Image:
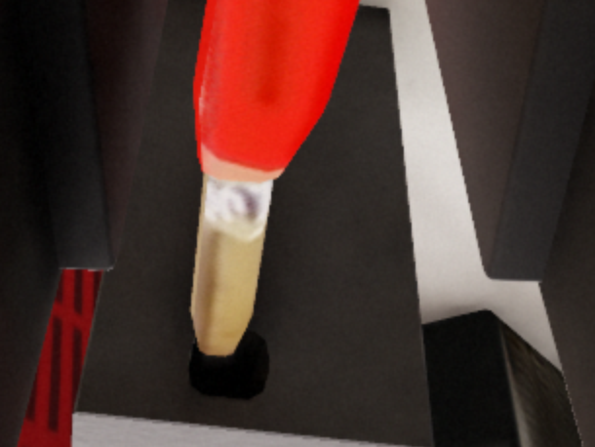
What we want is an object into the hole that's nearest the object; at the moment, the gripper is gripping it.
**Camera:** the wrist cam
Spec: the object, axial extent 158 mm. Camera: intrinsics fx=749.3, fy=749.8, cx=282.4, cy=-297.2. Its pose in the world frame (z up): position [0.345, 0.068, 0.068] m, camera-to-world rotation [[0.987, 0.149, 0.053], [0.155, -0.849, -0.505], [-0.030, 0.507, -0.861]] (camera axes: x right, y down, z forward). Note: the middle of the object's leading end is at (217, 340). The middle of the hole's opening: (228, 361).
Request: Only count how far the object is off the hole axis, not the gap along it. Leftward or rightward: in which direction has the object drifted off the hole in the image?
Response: Leftward
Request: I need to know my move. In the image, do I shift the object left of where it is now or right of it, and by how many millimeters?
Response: Right of it, 2.5 mm
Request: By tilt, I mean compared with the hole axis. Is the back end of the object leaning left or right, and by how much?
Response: Left, 5.4°
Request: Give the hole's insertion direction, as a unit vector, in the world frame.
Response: [0.00, -1.00, 0.00]
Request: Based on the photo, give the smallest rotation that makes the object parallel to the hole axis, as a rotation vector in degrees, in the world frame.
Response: [7, 0, -4]
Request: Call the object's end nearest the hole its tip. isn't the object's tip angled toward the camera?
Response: yes
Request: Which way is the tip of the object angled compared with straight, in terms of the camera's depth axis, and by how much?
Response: Toward the camera, 5.8°
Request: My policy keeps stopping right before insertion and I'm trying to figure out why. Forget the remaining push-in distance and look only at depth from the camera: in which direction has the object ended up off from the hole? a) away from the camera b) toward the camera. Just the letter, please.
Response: a
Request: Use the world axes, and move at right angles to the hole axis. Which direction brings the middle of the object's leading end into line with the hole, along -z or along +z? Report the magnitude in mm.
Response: +z, 2.0 mm
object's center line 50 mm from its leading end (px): (240, 110)
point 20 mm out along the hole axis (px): (246, 302)
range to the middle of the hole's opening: 14.9 cm
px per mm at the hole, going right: 6.8
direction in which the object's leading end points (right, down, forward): [-0.09, 0.91, 0.40]
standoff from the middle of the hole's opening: 1.1 mm
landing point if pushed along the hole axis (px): (216, 343)
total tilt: 7.9°
